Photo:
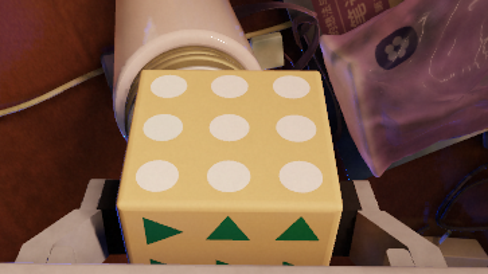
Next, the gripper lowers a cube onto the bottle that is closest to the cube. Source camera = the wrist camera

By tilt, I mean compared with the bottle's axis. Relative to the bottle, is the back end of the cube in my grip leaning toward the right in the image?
No
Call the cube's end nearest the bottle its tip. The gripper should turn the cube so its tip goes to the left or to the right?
So the tip goes to the left.
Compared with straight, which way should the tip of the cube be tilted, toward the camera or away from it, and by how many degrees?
Away from the camera, 10°
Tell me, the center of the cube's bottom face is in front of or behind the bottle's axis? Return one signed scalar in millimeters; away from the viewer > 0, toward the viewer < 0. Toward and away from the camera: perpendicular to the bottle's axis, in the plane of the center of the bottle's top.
-7
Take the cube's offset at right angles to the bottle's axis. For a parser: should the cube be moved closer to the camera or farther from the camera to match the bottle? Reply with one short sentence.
It should be moved farther from the camera.
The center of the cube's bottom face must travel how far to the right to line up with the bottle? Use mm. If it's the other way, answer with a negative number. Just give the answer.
-11
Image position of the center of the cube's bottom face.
[228, 134]
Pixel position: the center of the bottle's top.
[197, 131]
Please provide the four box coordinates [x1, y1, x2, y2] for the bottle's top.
[127, 67, 265, 187]
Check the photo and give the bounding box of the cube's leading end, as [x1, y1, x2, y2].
[139, 67, 320, 189]
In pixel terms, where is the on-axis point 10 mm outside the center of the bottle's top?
[200, 145]
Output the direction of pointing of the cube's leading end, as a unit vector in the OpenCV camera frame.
[0.03, -0.75, 0.66]
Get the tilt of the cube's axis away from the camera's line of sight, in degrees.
43°
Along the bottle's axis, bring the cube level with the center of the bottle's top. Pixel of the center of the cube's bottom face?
[221, 109]
